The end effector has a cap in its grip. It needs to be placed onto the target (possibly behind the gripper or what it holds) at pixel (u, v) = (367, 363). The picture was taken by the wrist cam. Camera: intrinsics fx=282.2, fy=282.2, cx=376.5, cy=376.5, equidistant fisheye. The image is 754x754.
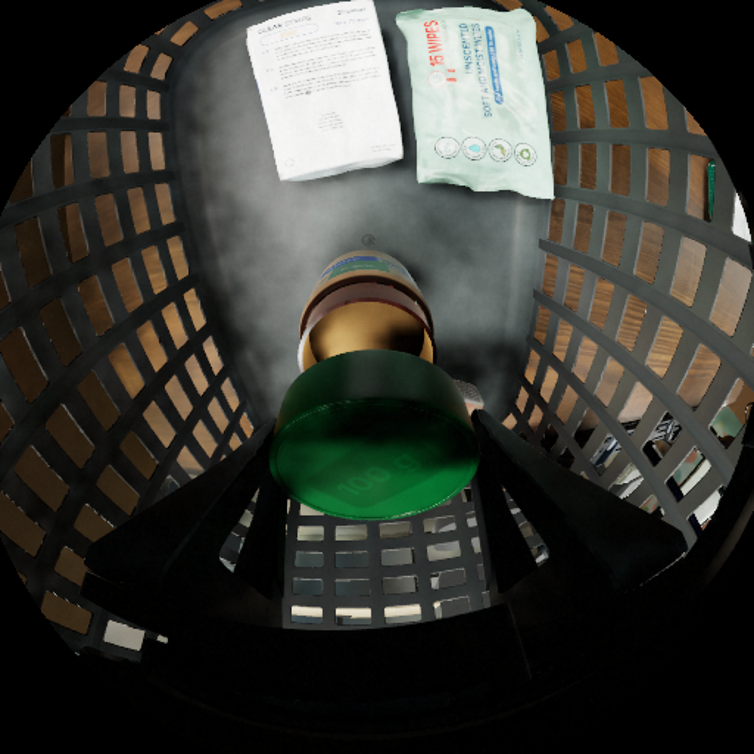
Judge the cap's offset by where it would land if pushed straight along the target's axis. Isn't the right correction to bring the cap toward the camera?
Yes
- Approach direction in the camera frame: [-0.05, -0.60, 0.80]
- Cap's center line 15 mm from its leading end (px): (374, 463)
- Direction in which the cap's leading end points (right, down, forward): [-0.03, -0.60, 0.80]
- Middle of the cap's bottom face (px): (373, 429)
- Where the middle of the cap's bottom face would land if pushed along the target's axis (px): (371, 379)
